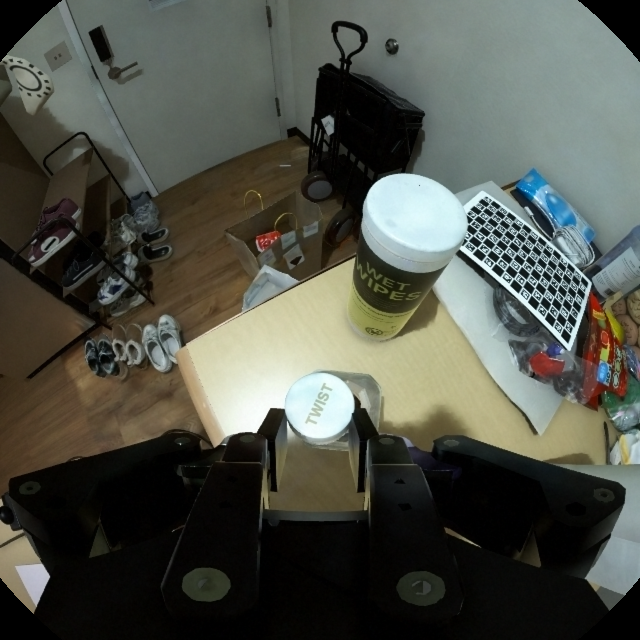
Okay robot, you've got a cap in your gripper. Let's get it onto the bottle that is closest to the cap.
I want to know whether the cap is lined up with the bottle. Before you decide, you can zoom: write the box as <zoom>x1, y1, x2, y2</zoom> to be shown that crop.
<zoom>210, 320, 380, 490</zoom>
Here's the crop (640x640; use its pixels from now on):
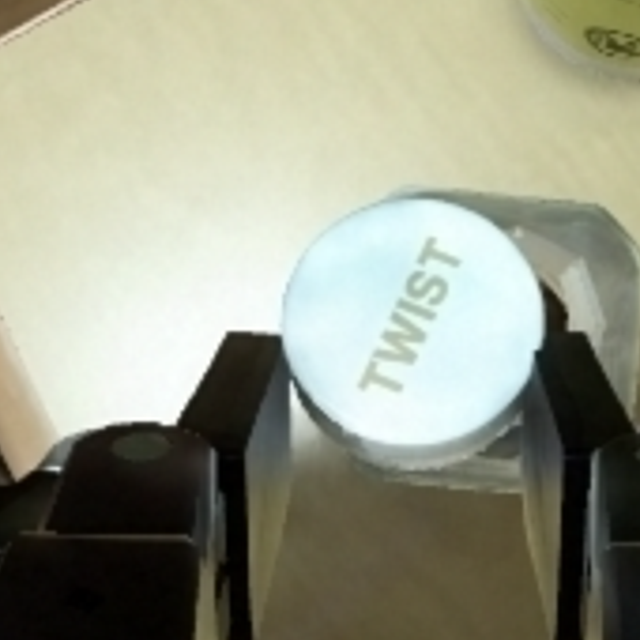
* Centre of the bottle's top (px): (511, 318)
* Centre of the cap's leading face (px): (414, 352)
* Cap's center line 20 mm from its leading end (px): (410, 323)
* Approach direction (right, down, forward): [0.00, 0.36, 0.93]
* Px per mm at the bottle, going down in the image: 7.0
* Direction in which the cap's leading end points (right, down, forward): [0.02, 0.48, 0.88]
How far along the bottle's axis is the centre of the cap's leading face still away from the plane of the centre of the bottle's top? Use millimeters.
Unclear when looking along the axis: about 6 to 22 mm. A side view would settle it.
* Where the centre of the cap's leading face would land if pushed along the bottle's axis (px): (414, 355)
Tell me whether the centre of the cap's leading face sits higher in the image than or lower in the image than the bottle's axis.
Lower
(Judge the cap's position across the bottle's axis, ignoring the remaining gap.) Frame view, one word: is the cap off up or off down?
down
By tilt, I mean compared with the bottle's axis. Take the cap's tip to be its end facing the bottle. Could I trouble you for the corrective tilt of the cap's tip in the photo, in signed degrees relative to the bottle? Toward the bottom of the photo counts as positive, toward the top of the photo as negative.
-7°
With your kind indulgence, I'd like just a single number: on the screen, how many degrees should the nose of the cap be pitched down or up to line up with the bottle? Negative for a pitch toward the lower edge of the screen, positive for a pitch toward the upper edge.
+7°
